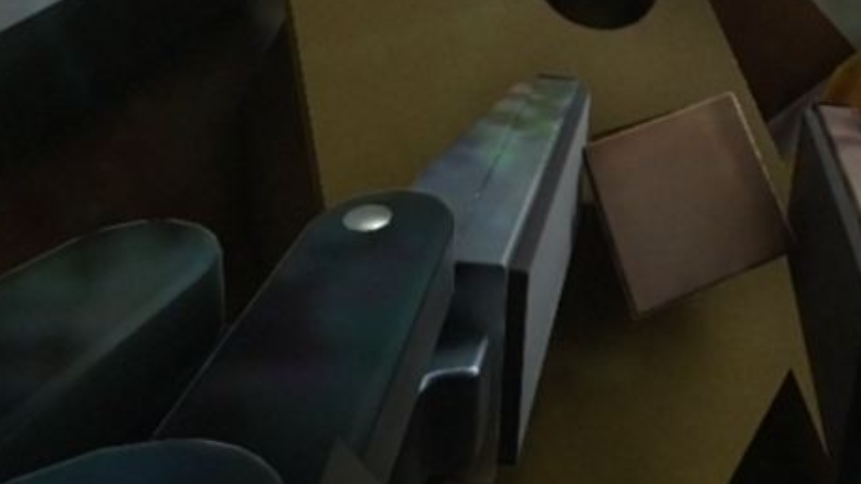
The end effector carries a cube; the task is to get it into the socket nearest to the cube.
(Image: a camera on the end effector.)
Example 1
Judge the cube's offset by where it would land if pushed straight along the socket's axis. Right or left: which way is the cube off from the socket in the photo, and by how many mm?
Left, 1.5 mm

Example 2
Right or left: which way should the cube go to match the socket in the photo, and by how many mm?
Right, 1.5 mm

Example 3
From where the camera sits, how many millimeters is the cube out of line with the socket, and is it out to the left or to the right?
1.5 mm, to the left

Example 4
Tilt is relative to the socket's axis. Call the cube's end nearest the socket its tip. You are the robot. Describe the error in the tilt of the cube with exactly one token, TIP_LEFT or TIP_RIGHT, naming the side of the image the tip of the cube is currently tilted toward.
TIP_RIGHT

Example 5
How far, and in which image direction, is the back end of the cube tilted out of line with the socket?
13° to the left

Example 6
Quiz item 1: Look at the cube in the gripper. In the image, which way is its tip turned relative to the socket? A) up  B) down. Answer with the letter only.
A

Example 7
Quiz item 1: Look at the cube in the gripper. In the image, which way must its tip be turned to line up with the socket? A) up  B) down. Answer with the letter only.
B

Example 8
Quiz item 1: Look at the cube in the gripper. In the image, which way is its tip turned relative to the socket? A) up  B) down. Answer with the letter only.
A

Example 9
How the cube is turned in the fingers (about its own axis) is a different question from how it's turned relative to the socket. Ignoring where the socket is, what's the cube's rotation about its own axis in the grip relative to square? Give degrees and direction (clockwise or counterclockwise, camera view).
26° counterclockwise

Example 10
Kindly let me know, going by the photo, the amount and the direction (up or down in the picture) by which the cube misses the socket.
Down, 6.3 mm
